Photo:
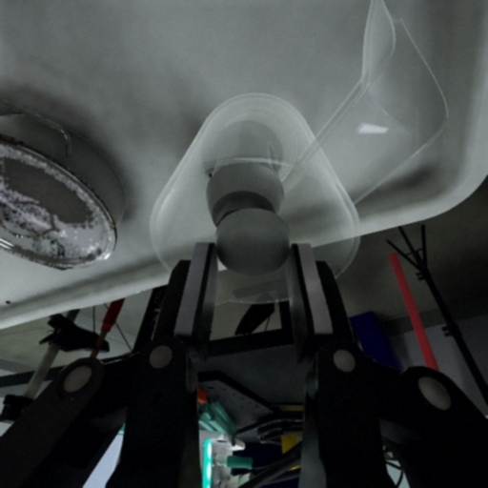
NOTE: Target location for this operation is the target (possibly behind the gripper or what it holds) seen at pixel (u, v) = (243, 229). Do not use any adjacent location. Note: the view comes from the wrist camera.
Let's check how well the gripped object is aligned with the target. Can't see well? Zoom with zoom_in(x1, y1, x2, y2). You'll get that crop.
zoom_in(180, 130, 330, 280)
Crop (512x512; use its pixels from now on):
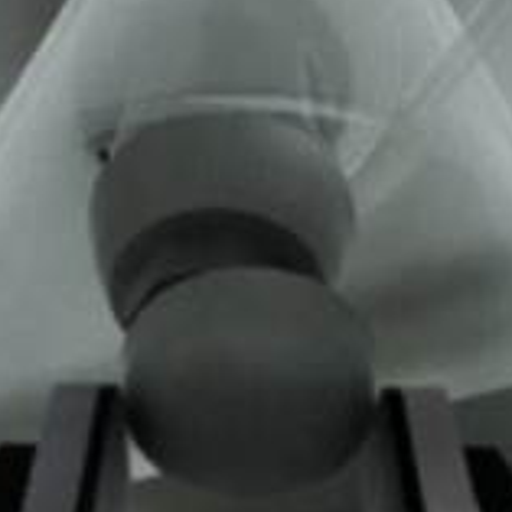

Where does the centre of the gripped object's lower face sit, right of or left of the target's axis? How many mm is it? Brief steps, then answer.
Leading end at (248, 369), target at (215, 338)
Gap along the axis ≈ 10.9 mm
Pushed straight on, it lands at (249, 308)
Its miss has a component of 33.2 px right
Scale that way ≈ 7.8 px/mm
Offset = 33.2 / 7.8 = 4.3 mm
Answer: 4.3 mm right

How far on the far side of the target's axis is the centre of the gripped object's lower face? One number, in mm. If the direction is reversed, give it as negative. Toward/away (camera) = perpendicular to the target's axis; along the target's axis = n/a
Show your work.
Leading end at (248, 369), target at (215, 338)
Gap along the axis ≈ 10.9 mm
Pushed straight on, it lands at (249, 308)
Its miss has a component of 31.4 px towards the camera
Scale that way ≈ 5.8 px/mm
Offset = 31.4 / 5.8 = 5.4 mm
Answer: -5.4

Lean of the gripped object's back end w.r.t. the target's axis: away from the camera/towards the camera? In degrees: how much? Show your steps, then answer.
Leading end at (248, 369)
10 mm back along its center line: (247, 432)
If it were straight, that would be at (247, 433)
The difference has a component of 1.2 px towards the camera
At about 5.99 px/mm, that's 1.2 / 5.99 = 0.2 mm
Its back end leans asin(0.2 / 10) = 1° that way, so its leading end points away from the camera
Answer: 1 deg towards

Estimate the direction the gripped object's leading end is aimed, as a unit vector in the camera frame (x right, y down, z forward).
[0.03, -0.71, 0.71]

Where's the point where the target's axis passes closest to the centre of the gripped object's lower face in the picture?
(211, 399)
